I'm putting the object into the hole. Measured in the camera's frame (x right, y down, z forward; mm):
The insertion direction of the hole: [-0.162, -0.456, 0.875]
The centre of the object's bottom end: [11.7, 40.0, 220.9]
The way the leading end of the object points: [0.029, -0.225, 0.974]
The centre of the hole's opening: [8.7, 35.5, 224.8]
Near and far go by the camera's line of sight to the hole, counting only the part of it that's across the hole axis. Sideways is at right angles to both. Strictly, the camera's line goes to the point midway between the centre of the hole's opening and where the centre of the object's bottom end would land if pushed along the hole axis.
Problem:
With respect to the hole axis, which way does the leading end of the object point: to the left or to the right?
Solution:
right
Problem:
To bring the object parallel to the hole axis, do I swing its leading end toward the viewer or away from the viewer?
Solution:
toward
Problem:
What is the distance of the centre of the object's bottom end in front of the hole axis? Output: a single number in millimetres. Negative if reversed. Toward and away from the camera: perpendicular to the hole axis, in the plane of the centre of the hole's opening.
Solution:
-2.6
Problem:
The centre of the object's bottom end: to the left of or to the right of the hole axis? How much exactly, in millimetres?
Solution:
right, 1.4 mm
